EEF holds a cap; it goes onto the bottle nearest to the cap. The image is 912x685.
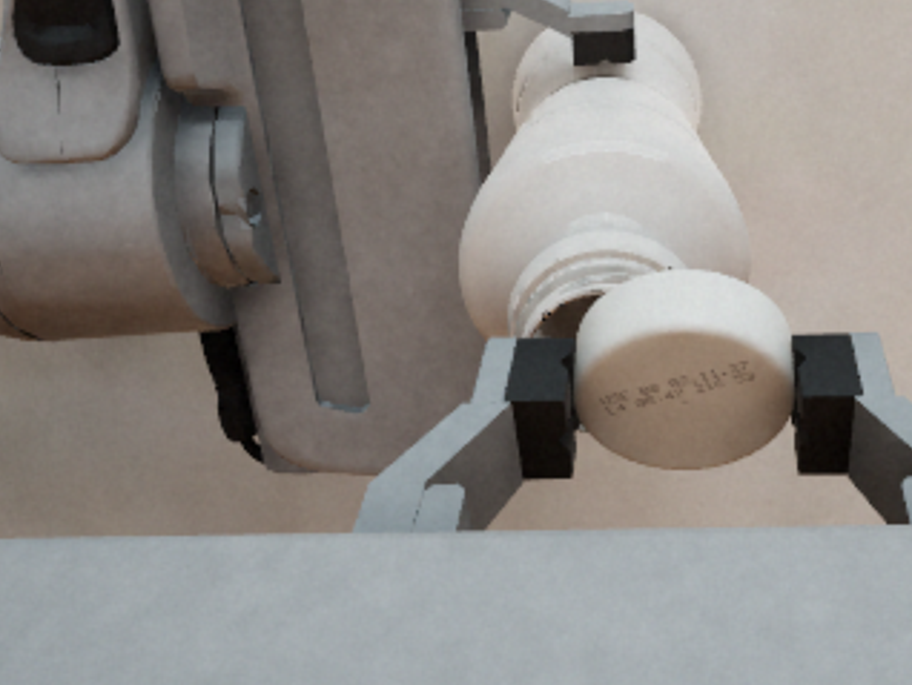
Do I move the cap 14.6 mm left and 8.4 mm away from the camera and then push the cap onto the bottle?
No. Swing the cap's tail end 5 degrees right and 15 degrees toward the camera, pivoting on its leading end. Then make that move, and guide it straight on.

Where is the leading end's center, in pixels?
[684, 348]

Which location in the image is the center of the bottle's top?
[606, 364]

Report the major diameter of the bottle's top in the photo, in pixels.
175 px

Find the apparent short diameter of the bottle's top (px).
149 px

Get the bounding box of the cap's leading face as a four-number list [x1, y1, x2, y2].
[576, 267, 791, 418]

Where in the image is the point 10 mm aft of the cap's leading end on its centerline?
[684, 391]

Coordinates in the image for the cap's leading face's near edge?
[679, 267]

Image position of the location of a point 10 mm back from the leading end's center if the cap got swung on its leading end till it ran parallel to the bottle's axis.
[688, 379]
